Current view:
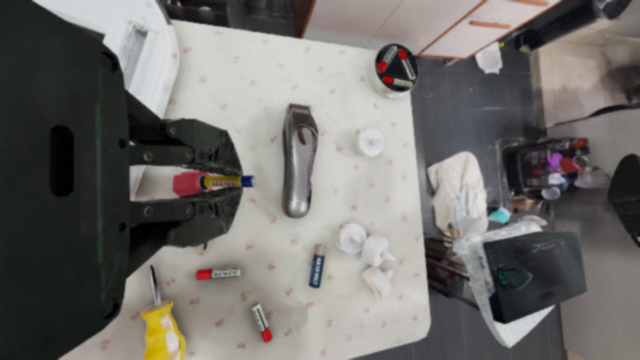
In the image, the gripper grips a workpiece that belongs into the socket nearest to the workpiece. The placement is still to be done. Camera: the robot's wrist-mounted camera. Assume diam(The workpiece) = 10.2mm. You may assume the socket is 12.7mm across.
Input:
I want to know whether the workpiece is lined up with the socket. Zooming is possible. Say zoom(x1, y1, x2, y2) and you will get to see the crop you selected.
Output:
zoom(180, 130, 280, 230)
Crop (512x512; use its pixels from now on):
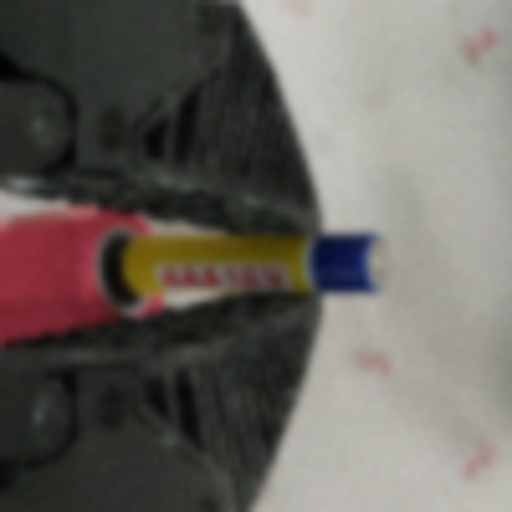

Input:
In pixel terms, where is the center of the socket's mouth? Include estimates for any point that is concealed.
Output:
(125, 270)

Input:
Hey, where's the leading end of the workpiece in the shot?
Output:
(139, 264)

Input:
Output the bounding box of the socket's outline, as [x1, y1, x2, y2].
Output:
[100, 233, 149, 306]

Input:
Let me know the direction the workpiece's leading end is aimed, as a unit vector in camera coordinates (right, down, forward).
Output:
[-0.98, 0.01, 0.18]

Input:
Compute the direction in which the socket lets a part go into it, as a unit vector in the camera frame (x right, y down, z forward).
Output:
[-0.98, 0.12, 0.16]

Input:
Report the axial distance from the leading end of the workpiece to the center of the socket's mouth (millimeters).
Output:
4

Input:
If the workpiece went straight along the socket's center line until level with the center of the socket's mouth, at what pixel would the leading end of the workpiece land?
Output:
(119, 267)

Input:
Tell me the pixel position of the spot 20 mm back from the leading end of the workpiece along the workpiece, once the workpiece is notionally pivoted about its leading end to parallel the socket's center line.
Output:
(247, 250)

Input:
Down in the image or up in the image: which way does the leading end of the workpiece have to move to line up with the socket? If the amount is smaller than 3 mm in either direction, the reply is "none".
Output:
none

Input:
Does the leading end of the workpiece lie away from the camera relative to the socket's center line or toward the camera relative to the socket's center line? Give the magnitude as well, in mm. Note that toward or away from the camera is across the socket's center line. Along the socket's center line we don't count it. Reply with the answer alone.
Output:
2 mm toward

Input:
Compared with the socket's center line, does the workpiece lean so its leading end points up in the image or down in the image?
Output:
Up

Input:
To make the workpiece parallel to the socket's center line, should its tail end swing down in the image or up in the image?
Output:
Up
